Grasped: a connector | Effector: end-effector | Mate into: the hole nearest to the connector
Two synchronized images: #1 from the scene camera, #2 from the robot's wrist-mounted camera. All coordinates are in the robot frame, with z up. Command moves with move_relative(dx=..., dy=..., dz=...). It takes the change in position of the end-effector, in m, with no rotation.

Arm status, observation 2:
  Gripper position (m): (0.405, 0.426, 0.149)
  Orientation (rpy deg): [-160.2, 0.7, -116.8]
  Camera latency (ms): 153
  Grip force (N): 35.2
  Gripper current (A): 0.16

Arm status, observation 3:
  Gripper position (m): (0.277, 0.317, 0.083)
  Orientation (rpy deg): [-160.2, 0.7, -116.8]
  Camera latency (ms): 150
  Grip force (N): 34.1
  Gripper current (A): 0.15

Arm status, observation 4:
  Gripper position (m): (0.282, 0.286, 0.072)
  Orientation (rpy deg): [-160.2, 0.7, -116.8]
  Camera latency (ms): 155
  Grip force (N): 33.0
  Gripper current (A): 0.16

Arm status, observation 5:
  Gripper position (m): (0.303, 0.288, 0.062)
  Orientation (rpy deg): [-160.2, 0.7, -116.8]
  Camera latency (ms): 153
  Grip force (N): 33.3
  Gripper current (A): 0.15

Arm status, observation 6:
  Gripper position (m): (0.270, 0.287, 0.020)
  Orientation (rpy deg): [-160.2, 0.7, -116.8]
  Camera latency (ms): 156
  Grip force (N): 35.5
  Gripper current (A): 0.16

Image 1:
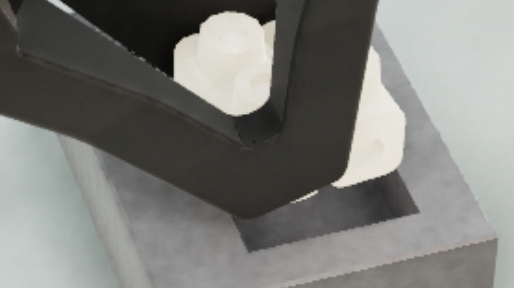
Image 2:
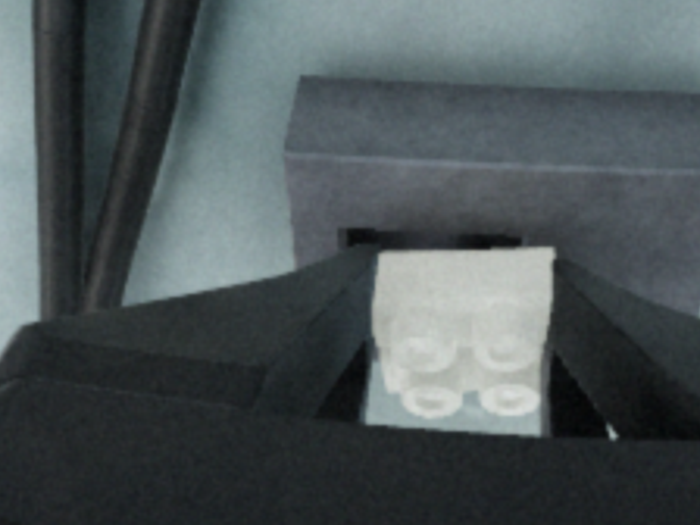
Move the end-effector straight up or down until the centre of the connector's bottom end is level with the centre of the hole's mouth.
move_relative(dx=0.000, dy=0.000, dz=-0.001)

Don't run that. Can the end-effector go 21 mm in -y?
move_relative(dx=0.000, dy=-0.021, dz=0.000)
